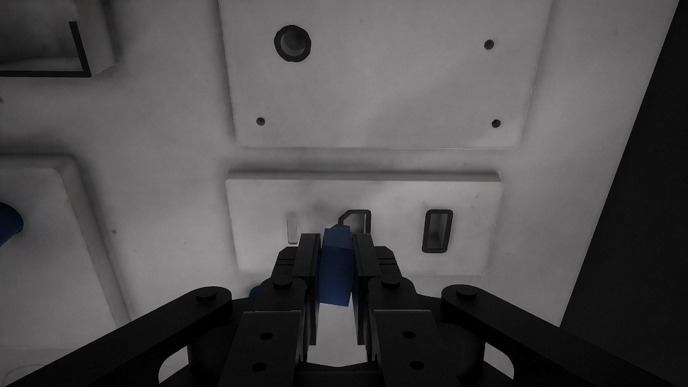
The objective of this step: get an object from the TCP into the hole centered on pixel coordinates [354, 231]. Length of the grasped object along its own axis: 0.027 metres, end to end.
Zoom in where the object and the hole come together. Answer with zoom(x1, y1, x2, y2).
zoom(250, 150, 440, 340)
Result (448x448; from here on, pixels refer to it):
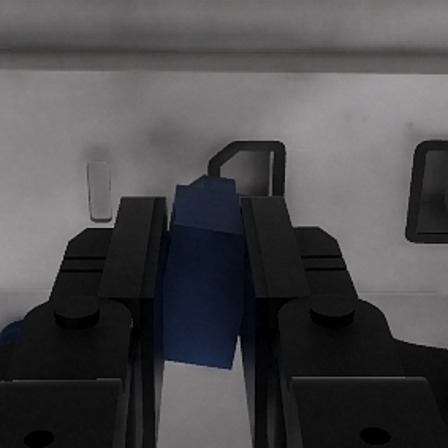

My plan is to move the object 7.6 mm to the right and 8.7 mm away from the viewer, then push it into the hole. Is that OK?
No. Tilt the object's rear end 15° away from the viewer, pivoting on its leading end. Then make that move, and guide it straight in.

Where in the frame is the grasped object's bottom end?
(202, 224)

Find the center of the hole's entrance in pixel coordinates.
(246, 192)

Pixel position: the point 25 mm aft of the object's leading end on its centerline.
(203, 293)

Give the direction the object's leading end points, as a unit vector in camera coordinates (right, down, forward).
[-0.02, -0.28, 0.96]

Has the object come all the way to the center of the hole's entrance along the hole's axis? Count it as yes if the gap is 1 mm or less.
no

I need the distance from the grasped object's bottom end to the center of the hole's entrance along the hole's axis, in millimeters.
21.6 mm

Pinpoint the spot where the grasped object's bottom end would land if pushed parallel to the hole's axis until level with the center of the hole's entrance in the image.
(205, 153)
